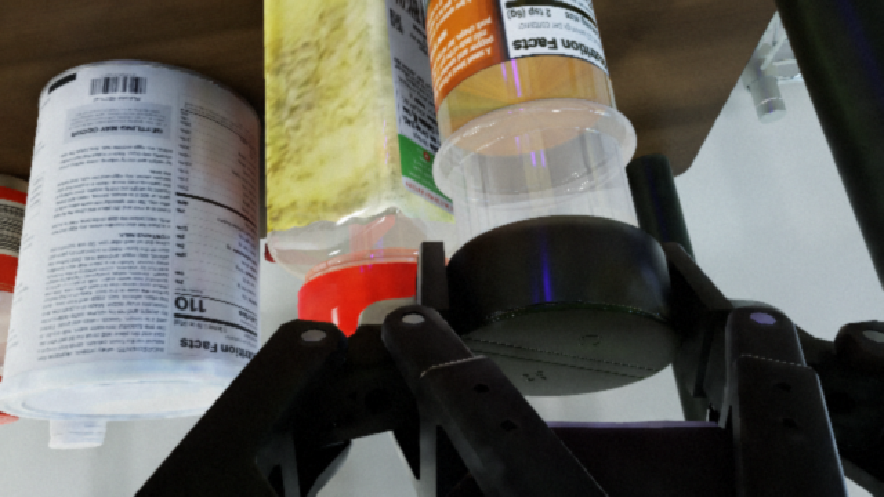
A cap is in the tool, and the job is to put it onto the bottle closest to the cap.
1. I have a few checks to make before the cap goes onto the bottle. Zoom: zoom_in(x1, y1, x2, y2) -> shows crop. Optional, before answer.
zoom_in(420, 60, 770, 410)
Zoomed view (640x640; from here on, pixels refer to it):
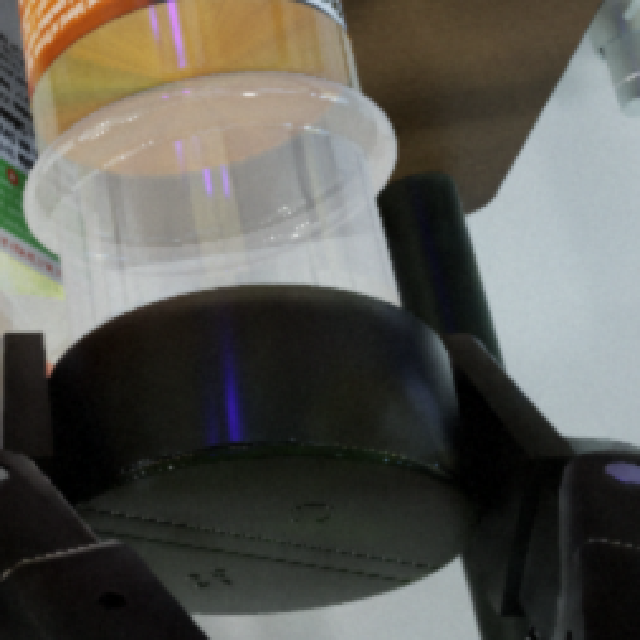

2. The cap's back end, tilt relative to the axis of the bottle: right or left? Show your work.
Leading end at x=242, y=394
20 mm back along its center line: x=256, y=529
If it were straight, that would be at x=267, y=536
The difference has a component of 9.9 px left
At about 7.76 px/mm, that's 9.9 / 7.76 = 1.3 mm
Its back end leans asin(1.3 / 20) = 4° that way, so its leading end points right
=> Left

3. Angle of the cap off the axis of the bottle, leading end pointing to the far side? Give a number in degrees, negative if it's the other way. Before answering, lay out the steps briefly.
If it were straight, the cap would be seen about 73° from end-on
It's seen about 61° from end-on
Its back end leans 73 - 61 = 12° to the near side, so its leading end points to the far side
=> 12
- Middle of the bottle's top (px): x=211, y=207
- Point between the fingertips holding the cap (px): x=228, y=387
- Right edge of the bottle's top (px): x=392, y=172
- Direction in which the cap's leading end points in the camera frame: [0.00, -0.85, 0.52]
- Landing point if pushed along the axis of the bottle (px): x=208, y=208
